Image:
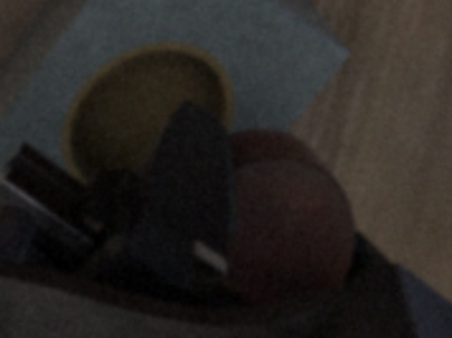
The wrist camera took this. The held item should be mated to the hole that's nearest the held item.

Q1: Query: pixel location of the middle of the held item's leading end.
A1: (242,219)

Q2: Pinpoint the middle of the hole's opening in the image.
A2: (148,124)

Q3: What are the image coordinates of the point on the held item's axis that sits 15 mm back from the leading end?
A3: (255,253)

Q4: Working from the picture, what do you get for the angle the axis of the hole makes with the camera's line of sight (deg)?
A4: 32°

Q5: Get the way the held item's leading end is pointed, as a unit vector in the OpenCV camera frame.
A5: [-0.11, -0.12, 0.99]

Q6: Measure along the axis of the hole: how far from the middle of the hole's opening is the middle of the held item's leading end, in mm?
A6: 37.6 mm

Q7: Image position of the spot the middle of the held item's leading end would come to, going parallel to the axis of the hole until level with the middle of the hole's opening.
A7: (208,122)

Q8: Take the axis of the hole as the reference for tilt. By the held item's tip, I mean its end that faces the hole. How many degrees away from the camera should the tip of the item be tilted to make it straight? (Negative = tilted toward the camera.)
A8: -14°

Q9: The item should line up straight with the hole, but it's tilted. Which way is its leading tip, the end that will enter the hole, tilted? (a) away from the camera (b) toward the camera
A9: a

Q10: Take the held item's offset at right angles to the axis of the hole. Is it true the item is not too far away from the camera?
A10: No

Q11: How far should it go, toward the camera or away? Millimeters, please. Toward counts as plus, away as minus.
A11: +4.6 mm
